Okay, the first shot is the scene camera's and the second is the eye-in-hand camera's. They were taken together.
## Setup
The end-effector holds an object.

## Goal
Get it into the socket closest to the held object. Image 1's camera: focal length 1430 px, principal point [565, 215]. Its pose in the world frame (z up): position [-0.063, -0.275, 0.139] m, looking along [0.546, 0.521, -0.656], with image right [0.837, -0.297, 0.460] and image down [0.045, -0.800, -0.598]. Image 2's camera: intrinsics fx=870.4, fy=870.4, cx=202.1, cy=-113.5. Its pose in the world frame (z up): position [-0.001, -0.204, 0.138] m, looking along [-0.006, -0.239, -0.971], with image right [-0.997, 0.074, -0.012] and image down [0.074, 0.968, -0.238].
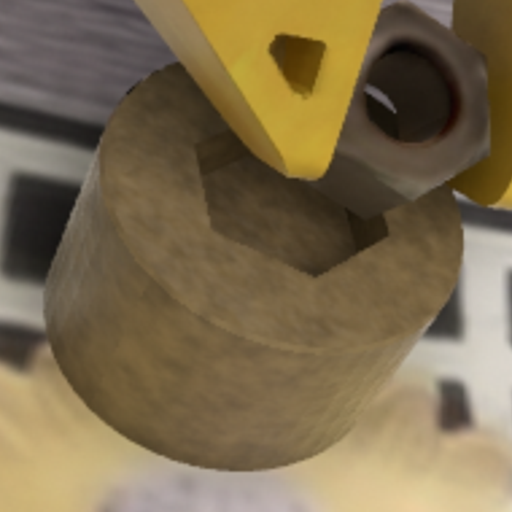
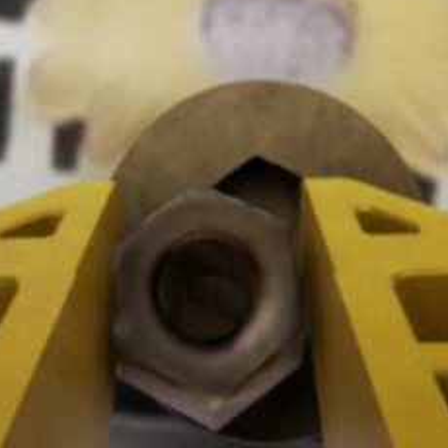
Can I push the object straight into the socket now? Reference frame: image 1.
Not yet. Tilt the object's rear end 13.8° left and 23.2° farther from the camera, pivoting on its leading end. Move the object 2.6 mm left and 8.3 mm closer to the camera. Then slide it straight in.

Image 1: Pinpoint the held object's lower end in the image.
[358, 124]

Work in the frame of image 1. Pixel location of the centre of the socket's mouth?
[293, 190]

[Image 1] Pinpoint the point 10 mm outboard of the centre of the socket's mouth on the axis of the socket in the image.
[327, 129]

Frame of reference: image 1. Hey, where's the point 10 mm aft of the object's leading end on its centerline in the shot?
[399, 102]

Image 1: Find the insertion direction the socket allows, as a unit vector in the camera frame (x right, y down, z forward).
[-0.46, 0.60, 0.66]

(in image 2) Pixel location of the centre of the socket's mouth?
[263, 254]

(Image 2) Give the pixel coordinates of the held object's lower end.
[209, 320]

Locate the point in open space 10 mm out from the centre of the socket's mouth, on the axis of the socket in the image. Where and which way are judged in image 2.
[269, 270]

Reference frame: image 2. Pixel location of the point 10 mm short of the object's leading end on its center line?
[207, 293]

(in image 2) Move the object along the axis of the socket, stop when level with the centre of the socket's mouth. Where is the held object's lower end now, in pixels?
[209, 309]

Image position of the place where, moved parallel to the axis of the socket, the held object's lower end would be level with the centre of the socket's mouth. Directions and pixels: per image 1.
[341, 154]

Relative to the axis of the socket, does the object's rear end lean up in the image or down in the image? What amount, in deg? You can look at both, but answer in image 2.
26.8° up

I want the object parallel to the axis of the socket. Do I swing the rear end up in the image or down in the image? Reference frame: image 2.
Down
